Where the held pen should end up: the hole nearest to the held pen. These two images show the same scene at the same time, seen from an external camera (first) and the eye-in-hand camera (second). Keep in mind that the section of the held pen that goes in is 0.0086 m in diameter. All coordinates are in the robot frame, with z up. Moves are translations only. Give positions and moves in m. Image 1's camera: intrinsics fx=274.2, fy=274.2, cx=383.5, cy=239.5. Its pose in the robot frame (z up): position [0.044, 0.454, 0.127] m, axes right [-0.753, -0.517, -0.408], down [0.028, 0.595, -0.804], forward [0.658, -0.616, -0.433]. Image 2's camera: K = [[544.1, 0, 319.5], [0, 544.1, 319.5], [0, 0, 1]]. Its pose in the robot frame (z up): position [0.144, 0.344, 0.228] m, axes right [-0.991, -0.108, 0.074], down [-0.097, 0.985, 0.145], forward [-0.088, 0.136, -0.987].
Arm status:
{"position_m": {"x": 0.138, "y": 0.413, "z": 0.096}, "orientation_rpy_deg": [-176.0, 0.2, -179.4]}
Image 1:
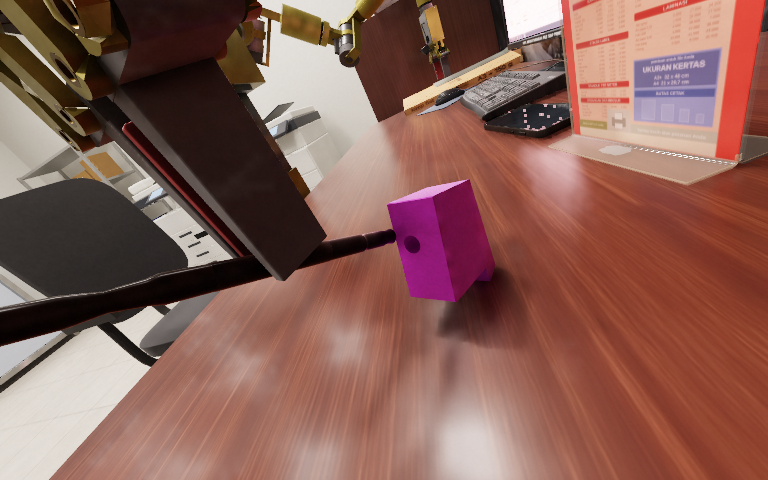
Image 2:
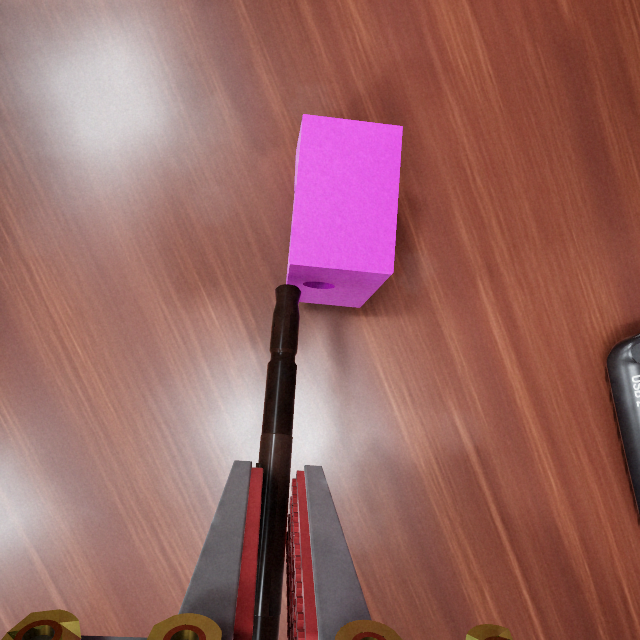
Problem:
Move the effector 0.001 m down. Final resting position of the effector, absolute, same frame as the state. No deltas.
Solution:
{"x": 0.138, "y": 0.413, "z": 0.095}
